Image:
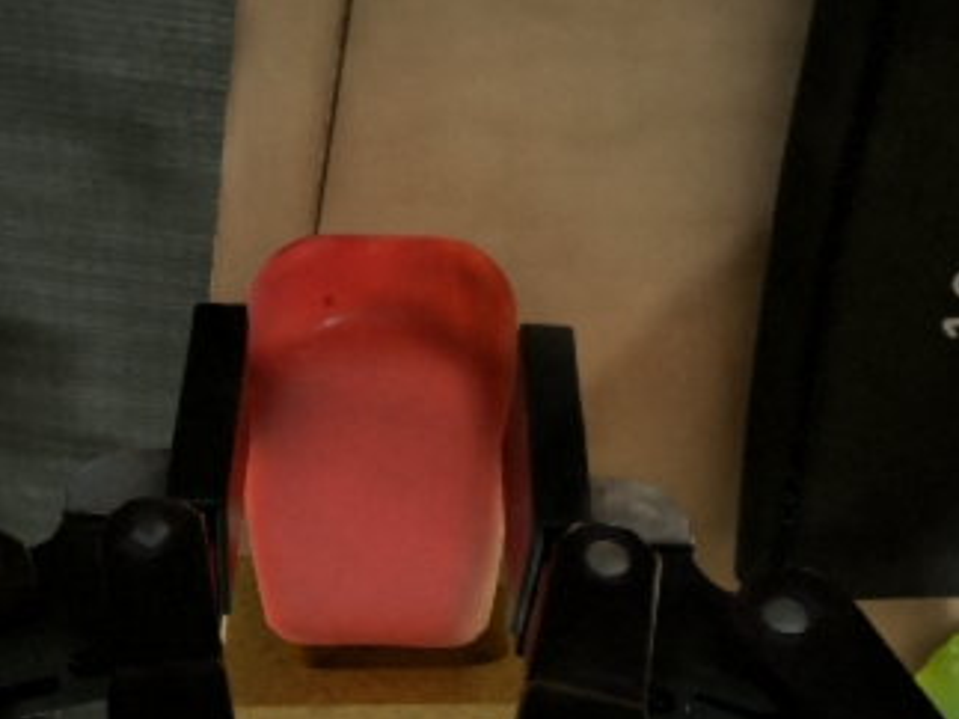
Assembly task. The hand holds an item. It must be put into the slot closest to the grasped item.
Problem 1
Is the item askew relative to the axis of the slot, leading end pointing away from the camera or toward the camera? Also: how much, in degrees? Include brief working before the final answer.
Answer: If it were straight, the item would be seen about 33° from end-on
It's seen about 20° from end-on
Its rear end leans 33 - 20 = 13° toward the camera, so its leading end points away from the camera
So: Away, 13 deg
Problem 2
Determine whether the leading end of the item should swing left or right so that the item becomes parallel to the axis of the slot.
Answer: Right
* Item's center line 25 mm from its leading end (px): (377, 557)
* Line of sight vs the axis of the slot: 32 deg
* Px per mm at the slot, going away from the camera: 4.1
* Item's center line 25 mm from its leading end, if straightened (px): (367, 532)
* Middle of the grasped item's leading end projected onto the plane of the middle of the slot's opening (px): (380, 624)
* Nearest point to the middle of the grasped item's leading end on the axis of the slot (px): (395, 602)
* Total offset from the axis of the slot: 3.8 mm
